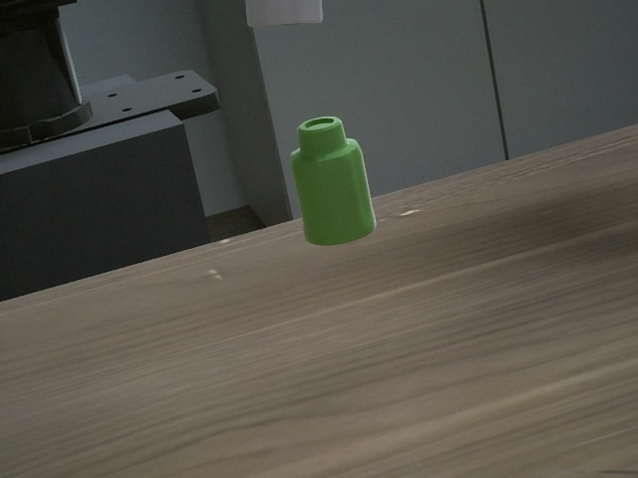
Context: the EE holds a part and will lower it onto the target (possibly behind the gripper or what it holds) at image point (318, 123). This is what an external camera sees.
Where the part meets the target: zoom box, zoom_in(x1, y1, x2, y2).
zoom_in(200, 0, 410, 210)
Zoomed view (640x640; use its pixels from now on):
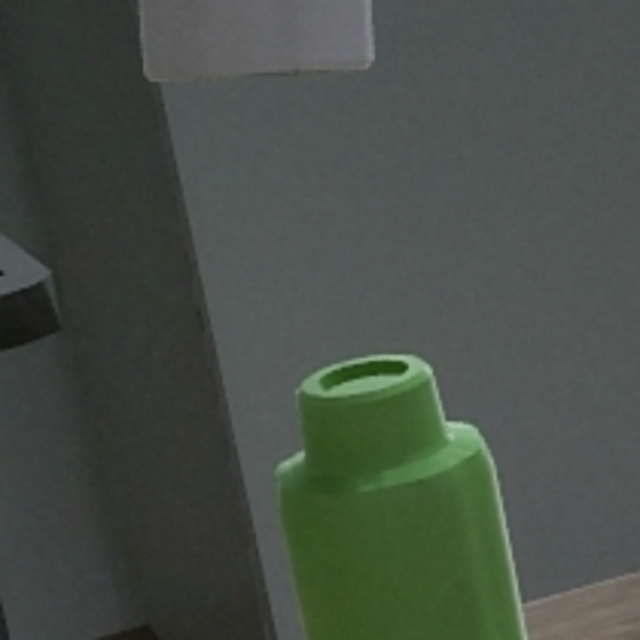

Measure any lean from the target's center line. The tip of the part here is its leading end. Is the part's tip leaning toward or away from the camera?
It's leaning toward the camera.

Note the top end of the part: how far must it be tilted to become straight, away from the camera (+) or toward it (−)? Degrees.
-14°

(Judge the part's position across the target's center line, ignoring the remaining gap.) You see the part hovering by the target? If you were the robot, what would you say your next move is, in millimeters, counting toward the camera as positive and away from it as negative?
+1 mm

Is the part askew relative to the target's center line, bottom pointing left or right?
left

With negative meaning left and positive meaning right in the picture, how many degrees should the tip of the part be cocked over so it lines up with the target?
8°

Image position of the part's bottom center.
(259, 75)

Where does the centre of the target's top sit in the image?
(362, 375)

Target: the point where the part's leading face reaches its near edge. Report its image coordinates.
(262, 73)

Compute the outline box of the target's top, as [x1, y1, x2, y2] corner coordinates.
[293, 352, 431, 398]

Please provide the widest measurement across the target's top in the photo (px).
140 px

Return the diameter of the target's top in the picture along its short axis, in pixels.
39 px

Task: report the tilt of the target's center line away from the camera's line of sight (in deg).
74°

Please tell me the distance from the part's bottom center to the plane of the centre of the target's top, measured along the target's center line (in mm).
24 mm

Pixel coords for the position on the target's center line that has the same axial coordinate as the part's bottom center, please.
(300, 70)

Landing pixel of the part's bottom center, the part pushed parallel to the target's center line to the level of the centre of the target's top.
(321, 378)
